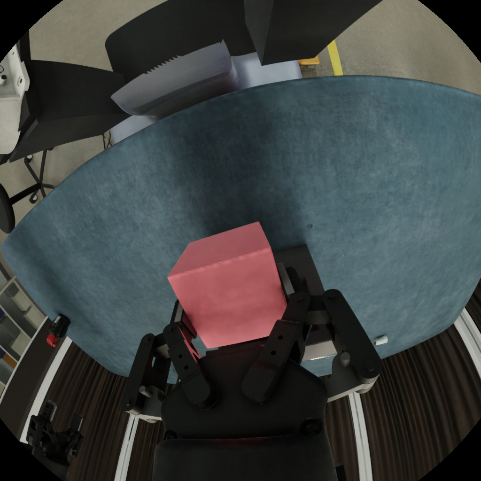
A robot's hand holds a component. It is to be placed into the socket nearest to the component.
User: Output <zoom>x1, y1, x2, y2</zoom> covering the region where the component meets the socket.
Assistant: <zoom>130, 200, 370, 440</zoom>
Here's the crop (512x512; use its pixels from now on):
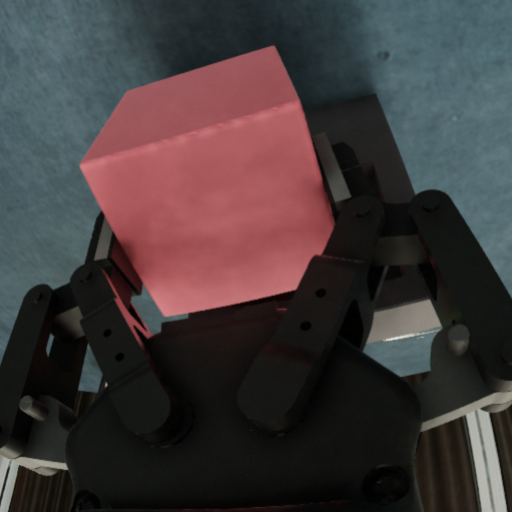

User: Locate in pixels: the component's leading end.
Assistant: (250, 243)

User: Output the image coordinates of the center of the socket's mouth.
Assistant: (310, 229)

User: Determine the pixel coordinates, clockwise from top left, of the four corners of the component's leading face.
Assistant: (181, 217), (316, 180), (347, 277), (163, 318)

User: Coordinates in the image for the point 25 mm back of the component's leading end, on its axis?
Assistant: (232, 197)

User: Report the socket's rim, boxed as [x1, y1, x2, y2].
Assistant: [230, 160, 405, 307]

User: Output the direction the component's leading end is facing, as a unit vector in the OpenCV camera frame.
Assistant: [0.30, 0.90, 0.30]

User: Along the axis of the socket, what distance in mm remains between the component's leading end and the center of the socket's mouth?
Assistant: 9.4 mm

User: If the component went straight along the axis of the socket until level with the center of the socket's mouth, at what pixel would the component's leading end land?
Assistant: (256, 256)

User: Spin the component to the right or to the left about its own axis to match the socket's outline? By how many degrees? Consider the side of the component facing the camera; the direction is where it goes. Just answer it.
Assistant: 6° left

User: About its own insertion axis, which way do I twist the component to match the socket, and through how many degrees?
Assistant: Clockwise, through 6 degrees.

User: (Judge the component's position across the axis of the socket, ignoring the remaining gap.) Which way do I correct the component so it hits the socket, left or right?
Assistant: right

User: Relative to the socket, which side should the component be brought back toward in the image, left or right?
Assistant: Right

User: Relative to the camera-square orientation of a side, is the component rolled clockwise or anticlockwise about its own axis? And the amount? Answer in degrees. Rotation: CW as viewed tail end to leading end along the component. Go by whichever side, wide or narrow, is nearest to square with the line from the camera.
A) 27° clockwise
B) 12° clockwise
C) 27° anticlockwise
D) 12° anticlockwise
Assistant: B

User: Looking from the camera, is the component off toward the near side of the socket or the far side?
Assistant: Near side

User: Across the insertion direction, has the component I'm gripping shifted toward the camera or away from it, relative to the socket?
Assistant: It has shifted toward the camera.

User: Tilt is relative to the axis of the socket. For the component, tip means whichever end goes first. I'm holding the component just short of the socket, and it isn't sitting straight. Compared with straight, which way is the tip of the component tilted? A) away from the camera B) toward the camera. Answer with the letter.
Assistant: B

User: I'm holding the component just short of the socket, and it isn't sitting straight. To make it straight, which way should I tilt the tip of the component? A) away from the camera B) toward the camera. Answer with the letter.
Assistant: A
